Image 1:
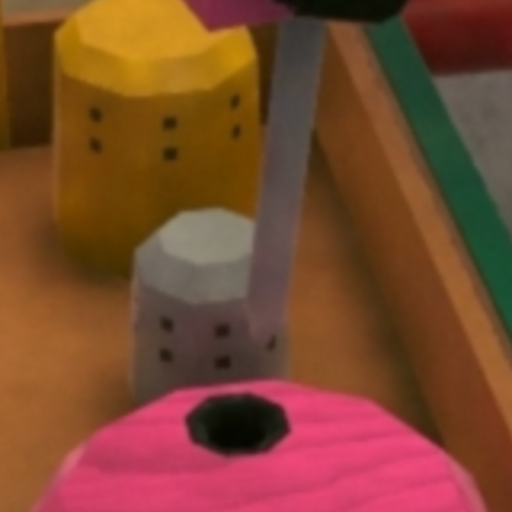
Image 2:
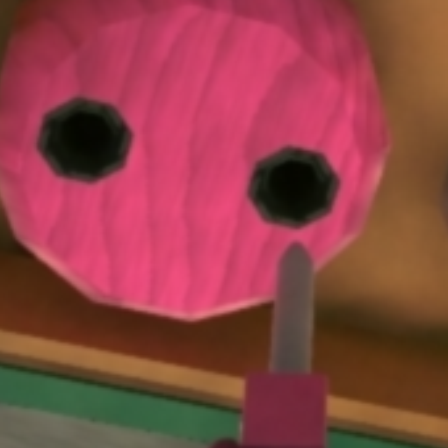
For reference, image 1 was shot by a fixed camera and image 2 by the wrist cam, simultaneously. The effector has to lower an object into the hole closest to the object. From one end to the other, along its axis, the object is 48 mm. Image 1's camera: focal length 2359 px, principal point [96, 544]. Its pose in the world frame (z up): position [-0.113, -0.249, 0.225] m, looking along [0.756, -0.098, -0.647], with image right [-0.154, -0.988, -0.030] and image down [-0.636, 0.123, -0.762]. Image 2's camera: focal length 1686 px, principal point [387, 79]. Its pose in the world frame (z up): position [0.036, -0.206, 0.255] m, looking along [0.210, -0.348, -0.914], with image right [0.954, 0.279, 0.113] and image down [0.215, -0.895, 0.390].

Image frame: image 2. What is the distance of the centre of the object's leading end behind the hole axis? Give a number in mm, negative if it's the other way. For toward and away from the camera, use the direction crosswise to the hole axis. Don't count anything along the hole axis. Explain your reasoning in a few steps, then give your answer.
Image 2: leading end at [296, 246], hole at [293, 188]
Image 1: leading end at [261, 340], hole at [237, 423]
Let g be the gap along the axis, d the offset away from image 2's camera, and s the offset to the right in image 2
s ≈ -0.6 mm
In image 2 it looks 6.3 mm out along the axis: 0.45 g + 0.89 d = 6.3
In image 1 it looks 8.0 mm out along the axis: 0.79 g + 0.34 d + 0.51 s = 8.0
Solving: g = 9.5 mm, d = 2.3 mm
Final answer: 2.3
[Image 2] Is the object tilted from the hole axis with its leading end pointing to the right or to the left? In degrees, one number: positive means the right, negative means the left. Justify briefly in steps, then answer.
Leading end at [296, 246]
30 mm back along its center line: [287, 417]
If it were straight, that would be at [317, 402]
The difference has a component of 31.4 px to the left
At about 10.81 px/mm, that's 31.4 / 10.81 = 2.9 mm
Its rear end leans asin(2.9 / 30) = 6° that way, so its leading end points to the right
Final answer: 6
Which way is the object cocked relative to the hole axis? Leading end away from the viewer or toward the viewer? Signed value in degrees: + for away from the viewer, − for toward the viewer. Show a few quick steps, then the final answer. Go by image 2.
Leading end at [296, 246]
30 mm back along its center line: [287, 417]
If it were straight, that would be at [317, 402]
The difference has a component of 11.2 px away from the viewer
At about 9.06 px/mm, that's 11.2 / 9.06 = 1.2 mm
Its rear end leans asin(1.2 / 30) = 2° that way, so its leading end points toward the viewer
Final answer: -2
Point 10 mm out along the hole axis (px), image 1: [238, 341]
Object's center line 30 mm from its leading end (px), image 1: [296, 73]
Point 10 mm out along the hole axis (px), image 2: [299, 229]
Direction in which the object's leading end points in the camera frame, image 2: [-0.02, -0.44, 0.90]
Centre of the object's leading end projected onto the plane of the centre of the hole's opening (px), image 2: [291, 206]
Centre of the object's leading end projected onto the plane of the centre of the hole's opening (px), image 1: [259, 419]
